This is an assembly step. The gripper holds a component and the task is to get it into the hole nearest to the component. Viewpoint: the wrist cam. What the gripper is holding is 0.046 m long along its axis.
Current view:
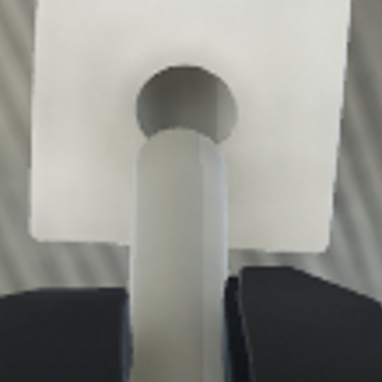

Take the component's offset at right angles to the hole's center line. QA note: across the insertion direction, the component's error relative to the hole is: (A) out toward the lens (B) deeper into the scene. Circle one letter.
B

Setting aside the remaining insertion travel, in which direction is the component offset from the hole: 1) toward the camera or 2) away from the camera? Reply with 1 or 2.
2

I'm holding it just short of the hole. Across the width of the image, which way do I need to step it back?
To the right.
